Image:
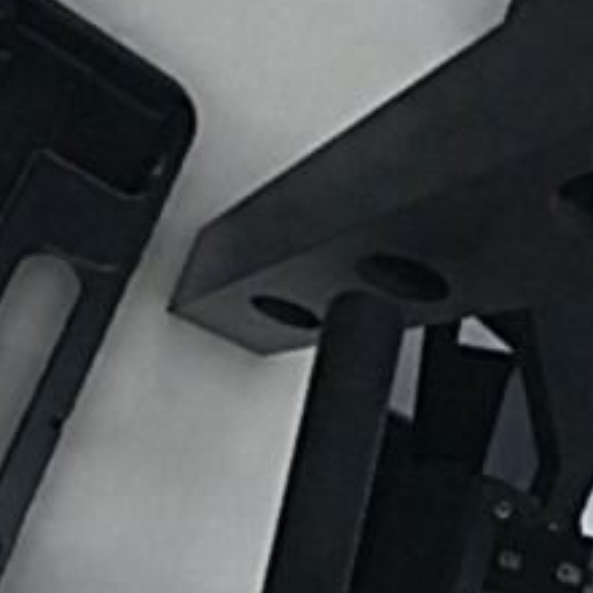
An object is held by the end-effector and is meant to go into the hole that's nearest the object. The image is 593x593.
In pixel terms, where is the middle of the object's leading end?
[367, 311]
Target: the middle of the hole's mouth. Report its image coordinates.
[401, 279]
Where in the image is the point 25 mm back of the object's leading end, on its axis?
[349, 390]
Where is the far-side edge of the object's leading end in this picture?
[361, 332]
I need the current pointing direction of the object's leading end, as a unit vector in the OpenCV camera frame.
[0.18, -0.86, 0.47]
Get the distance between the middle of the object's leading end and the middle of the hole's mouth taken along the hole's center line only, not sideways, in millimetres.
13.1
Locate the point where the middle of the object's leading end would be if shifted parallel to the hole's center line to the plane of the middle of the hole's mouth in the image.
[381, 269]
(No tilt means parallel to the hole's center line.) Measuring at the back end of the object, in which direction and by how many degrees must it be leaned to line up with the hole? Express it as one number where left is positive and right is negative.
+5°
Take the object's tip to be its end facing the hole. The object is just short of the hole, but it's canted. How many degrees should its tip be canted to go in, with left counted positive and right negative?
-5°
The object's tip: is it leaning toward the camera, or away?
away
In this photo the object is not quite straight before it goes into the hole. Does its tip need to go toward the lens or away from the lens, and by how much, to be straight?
Toward the lens, 14°
